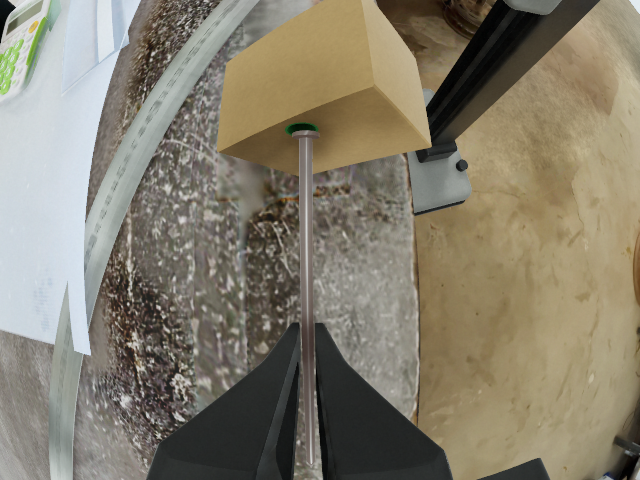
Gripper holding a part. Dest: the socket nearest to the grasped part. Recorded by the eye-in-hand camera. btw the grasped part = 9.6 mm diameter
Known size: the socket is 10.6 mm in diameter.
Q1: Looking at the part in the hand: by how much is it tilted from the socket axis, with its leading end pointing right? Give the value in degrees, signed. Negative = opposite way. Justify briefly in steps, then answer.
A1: Leading end at [305, 130]
50 mm back along its center line: [306, 269]
If it were straight, that would be at [308, 274]
The difference has a component of 1.9 px left
At about 2.91 px/mm, that's 1.9 / 2.91 = 0.7 mm
Its back end leans asin(0.7 / 50) = 1° that way, so its leading end points right
So: 1

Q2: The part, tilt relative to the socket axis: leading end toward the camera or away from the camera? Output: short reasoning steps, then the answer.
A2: If it were straight, the part would be seen about 64° from end-on
It's seen about 77° from end-on
Its back end leans 77 - 64 = 13° away from the camera, so its leading end points toward the camera
So: toward
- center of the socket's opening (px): [301, 130]
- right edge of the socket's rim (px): [316, 129]
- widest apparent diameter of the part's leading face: 27 px
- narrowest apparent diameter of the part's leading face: 6 px
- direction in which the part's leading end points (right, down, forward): [0.00, -0.99, -0.14]
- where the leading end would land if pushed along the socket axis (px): [305, 127]
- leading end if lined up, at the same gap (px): [301, 132]
